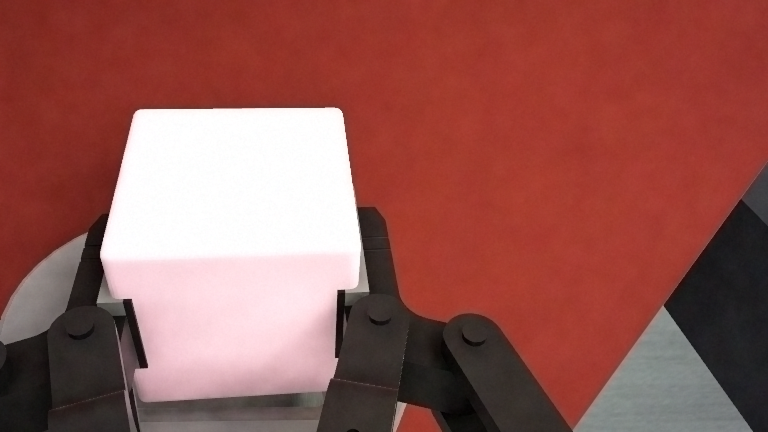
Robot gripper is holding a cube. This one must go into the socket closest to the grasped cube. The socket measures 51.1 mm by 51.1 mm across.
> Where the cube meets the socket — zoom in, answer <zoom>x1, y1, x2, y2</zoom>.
<zoom>30, 12, 450, 432</zoom>
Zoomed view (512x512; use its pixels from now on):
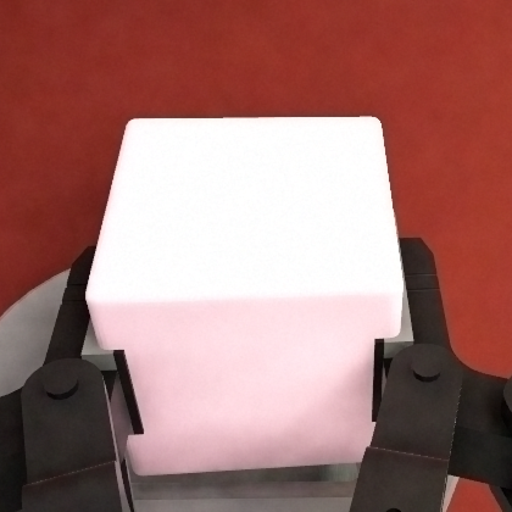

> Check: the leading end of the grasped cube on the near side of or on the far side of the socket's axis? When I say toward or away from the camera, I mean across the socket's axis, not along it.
near side

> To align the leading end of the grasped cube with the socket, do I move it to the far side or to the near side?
far side

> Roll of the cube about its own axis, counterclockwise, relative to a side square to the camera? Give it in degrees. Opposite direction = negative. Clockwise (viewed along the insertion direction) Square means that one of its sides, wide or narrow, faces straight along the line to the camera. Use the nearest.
-5

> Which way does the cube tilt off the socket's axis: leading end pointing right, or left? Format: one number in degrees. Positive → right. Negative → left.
11

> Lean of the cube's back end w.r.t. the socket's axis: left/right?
left

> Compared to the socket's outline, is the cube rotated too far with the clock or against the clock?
with

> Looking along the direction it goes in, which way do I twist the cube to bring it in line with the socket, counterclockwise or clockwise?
Twist it 4° counterclockwise.

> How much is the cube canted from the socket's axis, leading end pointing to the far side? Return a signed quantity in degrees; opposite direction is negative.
6

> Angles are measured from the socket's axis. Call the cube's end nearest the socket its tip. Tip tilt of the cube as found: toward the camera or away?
As found, the tip is tilted 6° away from the camera.

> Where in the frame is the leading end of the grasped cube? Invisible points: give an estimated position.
[267, 373]

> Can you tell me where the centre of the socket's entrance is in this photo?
[231, 388]

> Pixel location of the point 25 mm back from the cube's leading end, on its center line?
[260, 291]

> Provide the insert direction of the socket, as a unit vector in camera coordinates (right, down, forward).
[-0.26, 0.79, 0.56]

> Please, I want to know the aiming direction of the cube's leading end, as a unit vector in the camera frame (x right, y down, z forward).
[-0.07, 0.75, 0.66]

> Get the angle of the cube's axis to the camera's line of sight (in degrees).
40

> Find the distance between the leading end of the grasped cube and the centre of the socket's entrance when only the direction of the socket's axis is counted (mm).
9.7

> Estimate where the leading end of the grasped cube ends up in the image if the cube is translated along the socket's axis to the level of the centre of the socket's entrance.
[261, 404]

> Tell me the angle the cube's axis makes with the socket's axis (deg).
12
